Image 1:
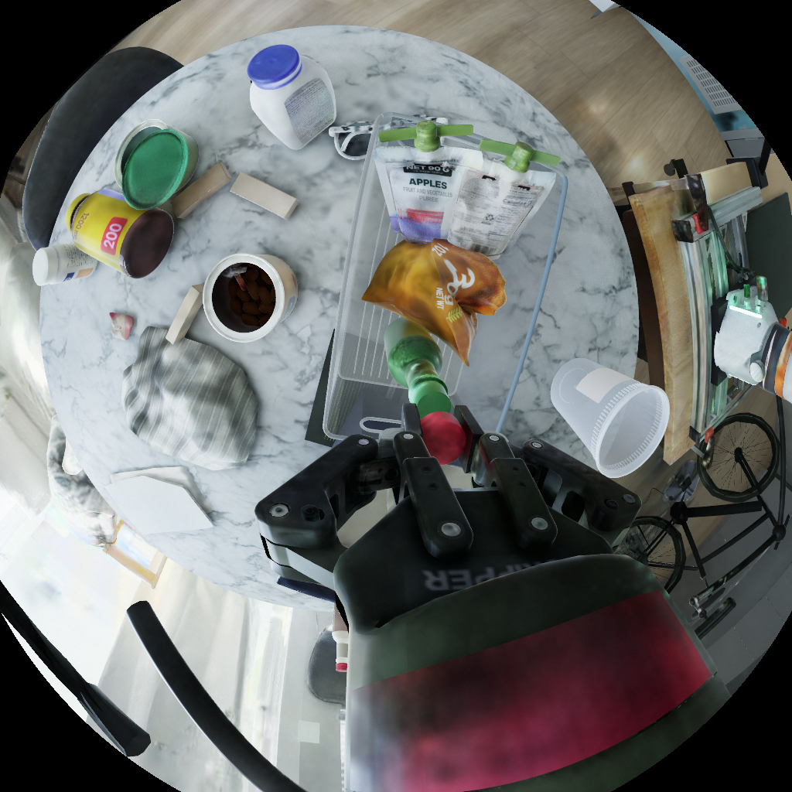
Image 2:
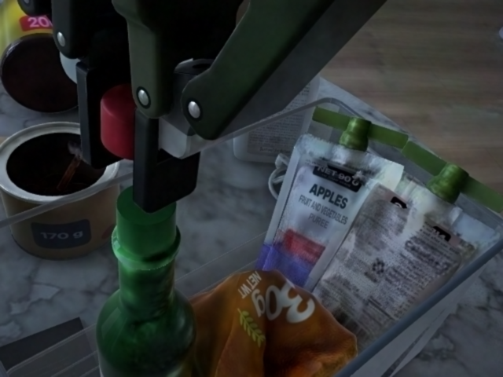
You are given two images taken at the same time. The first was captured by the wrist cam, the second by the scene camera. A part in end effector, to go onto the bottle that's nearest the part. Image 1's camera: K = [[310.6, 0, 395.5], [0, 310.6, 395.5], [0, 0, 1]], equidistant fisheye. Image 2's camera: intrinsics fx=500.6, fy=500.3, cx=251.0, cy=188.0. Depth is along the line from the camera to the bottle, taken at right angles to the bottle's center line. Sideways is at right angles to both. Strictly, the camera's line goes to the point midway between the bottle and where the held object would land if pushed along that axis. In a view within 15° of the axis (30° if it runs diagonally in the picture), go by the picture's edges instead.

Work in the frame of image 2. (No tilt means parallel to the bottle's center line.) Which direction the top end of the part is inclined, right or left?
It is inclined to the right.

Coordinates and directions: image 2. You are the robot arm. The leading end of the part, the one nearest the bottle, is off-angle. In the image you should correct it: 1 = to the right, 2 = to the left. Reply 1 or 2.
1

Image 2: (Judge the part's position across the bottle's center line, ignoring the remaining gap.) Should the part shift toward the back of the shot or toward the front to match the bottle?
Toward the front

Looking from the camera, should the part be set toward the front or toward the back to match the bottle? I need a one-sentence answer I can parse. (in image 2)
It should be set toward the front.

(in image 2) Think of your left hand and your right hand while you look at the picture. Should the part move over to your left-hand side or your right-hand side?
It should move over to the right-hand side.

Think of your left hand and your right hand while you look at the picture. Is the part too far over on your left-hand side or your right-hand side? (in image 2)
It's too far over on the left-hand side.

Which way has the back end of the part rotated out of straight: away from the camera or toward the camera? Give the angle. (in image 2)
Away from the camera, 3°
